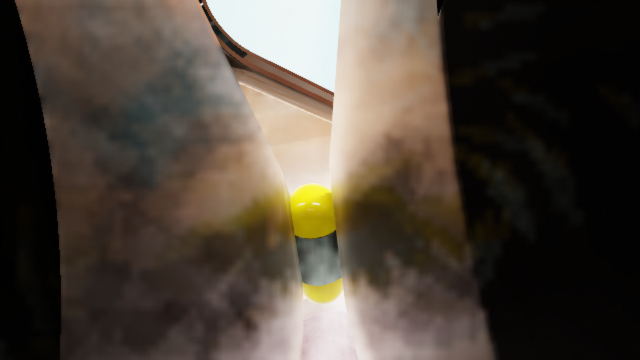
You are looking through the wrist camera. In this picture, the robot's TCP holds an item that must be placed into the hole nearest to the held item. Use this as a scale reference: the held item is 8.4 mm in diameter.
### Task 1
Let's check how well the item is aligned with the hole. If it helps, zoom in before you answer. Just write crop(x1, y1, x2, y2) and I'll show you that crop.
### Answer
crop(190, 50, 500, 360)
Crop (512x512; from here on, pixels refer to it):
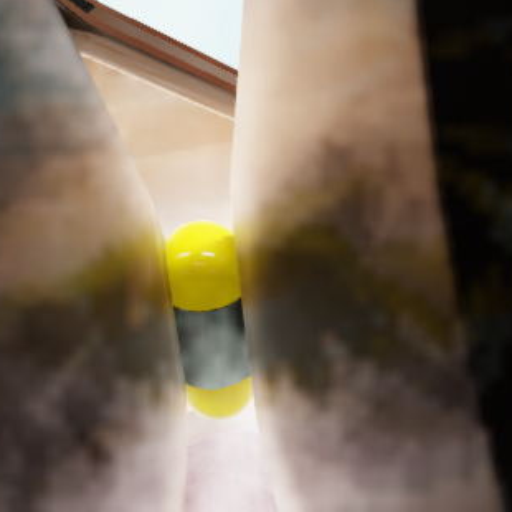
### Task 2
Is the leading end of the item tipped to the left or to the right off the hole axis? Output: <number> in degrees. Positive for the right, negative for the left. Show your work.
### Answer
Leading end at (222, 409)
20 mm back along its center line: (199, 243)
If it were straight, that would be at (202, 244)
The difference has a component of 2.2 px to the left
At about 11.0 px/mm, that's 2.2 / 11.0 = 0.2 mm
Its back end leans asin(0.2 / 20) = 1° that way, so its leading end points to the right
So: 1
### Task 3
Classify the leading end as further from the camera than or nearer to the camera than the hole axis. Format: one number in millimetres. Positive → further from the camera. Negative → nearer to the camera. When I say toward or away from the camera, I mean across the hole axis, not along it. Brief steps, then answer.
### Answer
Leading end at (222, 409), hole at (233, 477)
Gap along the axis ≈ 6.1 mm
Pushed straight in, it lands at (227, 453)
Its miss has a component of 23.8 px further from the camera
Scale that way ≈ 7.14 px/mm
Offset = 23.8 / 7.14 = 3.3 mm
So: 3.3
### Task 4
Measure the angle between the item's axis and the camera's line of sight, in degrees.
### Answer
48
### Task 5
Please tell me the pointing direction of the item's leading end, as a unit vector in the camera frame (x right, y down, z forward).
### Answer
[0.11, 0.86, 0.49]
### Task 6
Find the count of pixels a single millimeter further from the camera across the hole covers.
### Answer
7.4
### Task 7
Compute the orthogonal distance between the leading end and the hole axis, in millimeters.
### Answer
3.3
